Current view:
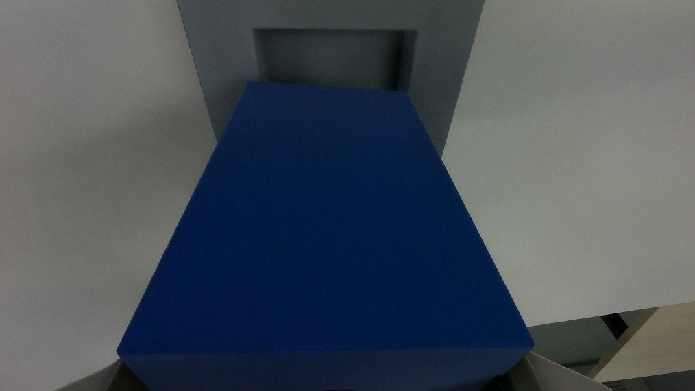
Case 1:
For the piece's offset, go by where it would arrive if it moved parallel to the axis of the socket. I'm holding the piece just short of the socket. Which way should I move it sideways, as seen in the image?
Right.

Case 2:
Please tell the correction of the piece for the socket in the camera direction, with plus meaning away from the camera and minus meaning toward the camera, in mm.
-5.8 mm

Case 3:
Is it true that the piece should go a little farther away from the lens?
No

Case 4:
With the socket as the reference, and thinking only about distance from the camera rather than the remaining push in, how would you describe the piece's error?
Further from the camera than the target

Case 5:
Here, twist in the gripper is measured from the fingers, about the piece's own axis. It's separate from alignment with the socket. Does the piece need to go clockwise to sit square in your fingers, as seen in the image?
No

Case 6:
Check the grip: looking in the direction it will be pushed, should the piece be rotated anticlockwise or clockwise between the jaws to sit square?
It should be rotated anticlockwise between the jaws.

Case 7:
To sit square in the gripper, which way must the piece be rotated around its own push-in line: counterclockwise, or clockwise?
It must be rotated counterclockwise, by 2 degrees.

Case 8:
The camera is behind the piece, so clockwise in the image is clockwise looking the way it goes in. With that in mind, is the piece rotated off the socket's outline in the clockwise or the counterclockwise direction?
It's rotated off in the clockwise direction.

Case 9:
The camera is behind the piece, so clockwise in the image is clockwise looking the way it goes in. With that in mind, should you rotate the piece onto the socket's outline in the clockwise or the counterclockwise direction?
Rotate it in the counterclockwise direction.

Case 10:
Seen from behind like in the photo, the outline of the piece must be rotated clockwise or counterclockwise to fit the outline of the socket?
counterclockwise
